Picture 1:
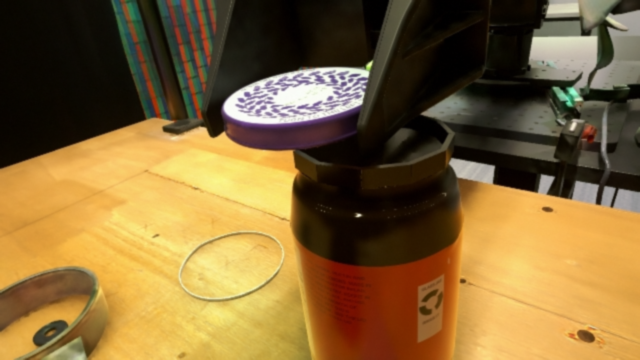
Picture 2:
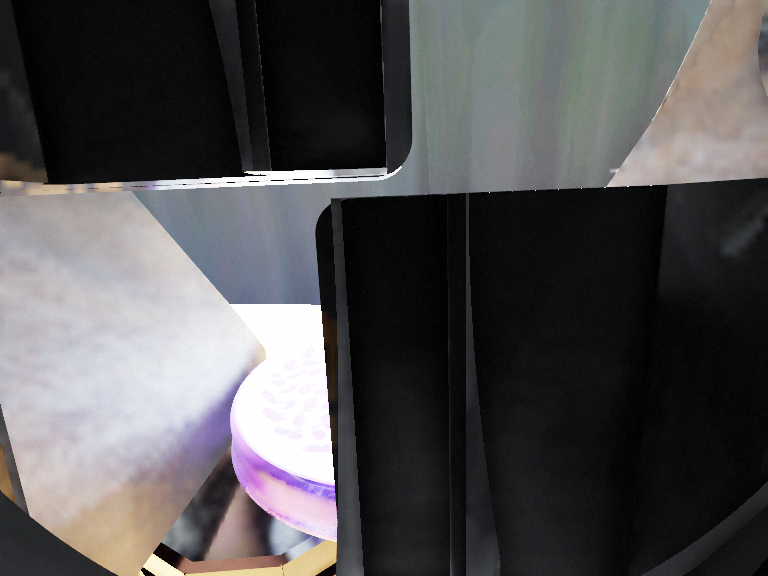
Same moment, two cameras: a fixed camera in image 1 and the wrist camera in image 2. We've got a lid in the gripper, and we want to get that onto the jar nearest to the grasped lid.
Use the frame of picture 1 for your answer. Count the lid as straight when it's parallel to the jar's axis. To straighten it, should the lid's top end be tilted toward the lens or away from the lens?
Away from the lens, 4.2 degrees.

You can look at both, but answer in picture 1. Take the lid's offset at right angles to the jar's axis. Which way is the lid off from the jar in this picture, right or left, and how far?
Left, 24.1 mm

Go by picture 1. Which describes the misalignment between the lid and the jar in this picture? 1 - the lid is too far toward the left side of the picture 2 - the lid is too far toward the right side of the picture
1

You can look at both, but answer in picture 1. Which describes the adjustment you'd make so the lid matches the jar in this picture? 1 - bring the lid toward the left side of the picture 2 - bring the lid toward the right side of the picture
2

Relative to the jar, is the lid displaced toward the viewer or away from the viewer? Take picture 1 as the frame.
Away from the viewer

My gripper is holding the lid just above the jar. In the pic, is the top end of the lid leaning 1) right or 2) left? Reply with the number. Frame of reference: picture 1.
2
